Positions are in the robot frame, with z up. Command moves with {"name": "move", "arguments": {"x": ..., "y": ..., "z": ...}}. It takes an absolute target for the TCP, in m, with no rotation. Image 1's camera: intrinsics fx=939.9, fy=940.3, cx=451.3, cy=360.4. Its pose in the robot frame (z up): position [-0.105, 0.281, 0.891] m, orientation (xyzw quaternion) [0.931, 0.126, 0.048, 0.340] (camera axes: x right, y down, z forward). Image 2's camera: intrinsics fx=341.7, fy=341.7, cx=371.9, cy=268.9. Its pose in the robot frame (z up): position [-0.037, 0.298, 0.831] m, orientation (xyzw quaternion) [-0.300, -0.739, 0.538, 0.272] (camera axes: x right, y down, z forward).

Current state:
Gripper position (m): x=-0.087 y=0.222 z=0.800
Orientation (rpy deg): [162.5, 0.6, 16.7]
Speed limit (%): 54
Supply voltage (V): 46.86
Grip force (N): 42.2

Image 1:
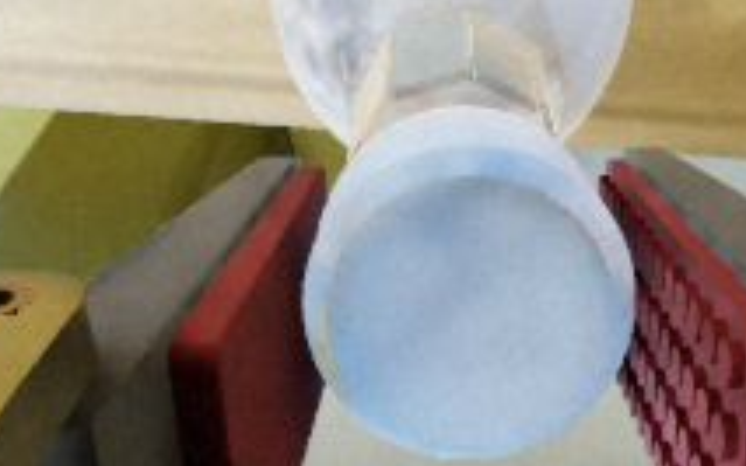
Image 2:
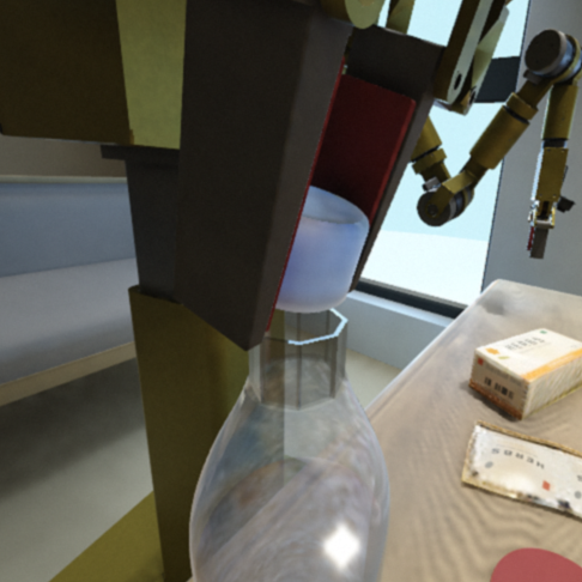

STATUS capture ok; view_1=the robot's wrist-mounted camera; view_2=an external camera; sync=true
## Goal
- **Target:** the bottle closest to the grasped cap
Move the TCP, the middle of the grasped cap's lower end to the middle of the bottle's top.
{"name": "move", "arguments": {"x": -0.088, "y": 0.225, "z": 0.789}}

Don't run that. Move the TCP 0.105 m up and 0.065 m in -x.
{"name": "move", "arguments": {"x": -0.152, "y": 0.222, "z": 0.905}}

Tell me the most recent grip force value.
42.2 N
